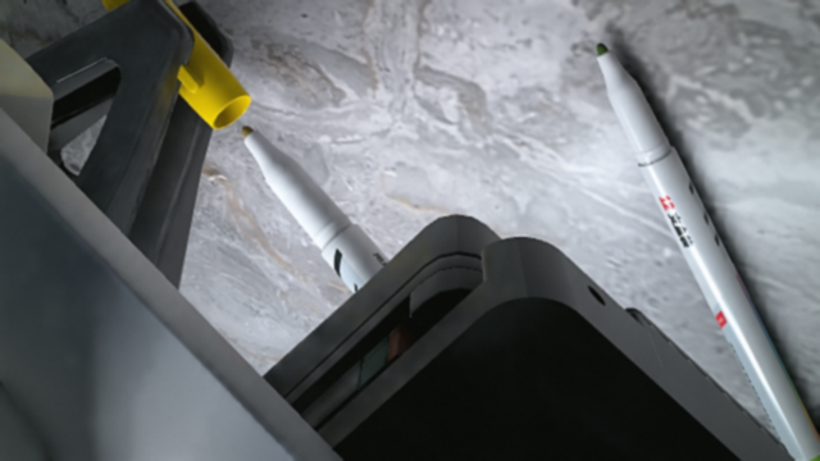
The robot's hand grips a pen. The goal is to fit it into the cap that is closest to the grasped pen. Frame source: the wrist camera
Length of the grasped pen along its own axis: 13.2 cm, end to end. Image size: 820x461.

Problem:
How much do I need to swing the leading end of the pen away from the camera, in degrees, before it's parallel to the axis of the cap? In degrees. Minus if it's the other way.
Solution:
-1
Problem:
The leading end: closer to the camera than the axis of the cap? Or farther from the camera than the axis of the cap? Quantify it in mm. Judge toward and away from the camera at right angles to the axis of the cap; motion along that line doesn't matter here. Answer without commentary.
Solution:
Closer, 6.1 mm
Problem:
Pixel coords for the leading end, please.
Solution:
(243, 126)
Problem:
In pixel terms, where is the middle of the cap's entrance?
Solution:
(232, 112)
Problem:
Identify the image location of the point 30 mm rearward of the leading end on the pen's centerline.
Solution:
(332, 231)
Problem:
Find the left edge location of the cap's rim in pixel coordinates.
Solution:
(215, 126)
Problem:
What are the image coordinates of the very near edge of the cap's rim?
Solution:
(226, 106)
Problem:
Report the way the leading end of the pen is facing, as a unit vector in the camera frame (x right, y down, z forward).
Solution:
[-0.65, -0.74, 0.17]
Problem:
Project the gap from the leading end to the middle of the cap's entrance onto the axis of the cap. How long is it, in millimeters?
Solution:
6.4 mm
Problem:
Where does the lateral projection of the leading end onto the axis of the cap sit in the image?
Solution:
(250, 133)
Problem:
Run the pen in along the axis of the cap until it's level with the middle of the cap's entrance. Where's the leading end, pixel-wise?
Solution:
(224, 105)
